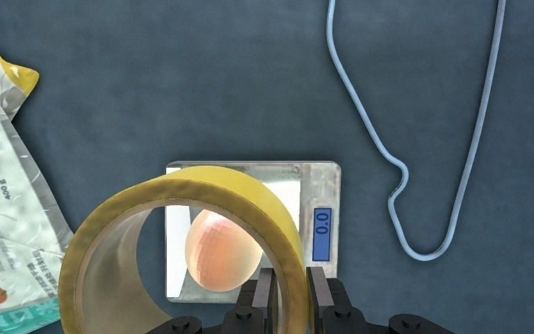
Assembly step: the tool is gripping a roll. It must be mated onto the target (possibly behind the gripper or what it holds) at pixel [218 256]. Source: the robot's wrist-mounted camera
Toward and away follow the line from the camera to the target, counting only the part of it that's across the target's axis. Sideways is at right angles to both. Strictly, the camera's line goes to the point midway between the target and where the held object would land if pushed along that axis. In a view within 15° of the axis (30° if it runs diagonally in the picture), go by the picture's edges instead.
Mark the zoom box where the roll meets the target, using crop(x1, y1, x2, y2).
crop(70, 64, 340, 334)
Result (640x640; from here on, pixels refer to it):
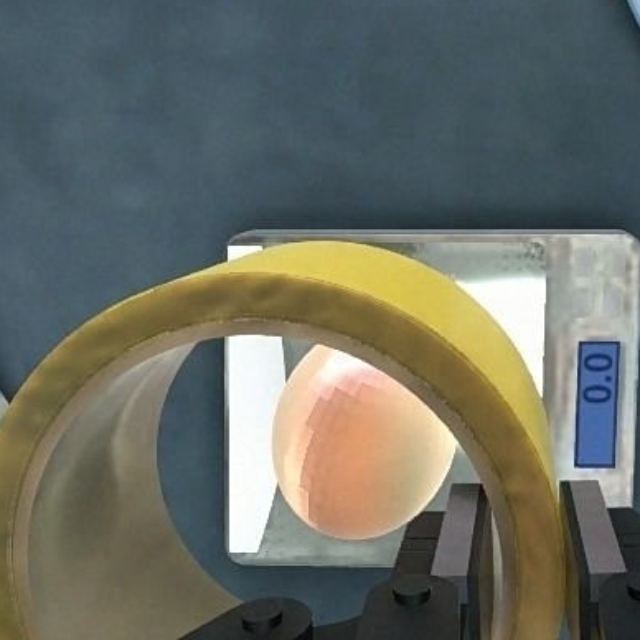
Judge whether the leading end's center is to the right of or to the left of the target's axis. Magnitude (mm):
left, 4 mm
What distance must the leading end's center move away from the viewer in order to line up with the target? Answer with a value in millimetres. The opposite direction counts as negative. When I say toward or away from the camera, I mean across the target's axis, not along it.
+1
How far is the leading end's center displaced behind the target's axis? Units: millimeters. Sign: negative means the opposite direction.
-1
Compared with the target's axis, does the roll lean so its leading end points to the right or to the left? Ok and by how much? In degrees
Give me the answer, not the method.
0°
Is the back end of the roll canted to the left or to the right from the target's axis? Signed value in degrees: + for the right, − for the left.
0
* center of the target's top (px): [351, 457]
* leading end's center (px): [329, 461]
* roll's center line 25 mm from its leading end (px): [301, 506]
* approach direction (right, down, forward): [0.05, -0.09, 0.99]
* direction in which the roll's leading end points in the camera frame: [0.06, -0.10, 0.99]
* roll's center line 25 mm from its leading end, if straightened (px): [303, 505]
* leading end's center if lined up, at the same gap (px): [341, 475]
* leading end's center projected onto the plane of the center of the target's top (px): [339, 444]
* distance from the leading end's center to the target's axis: 4 mm
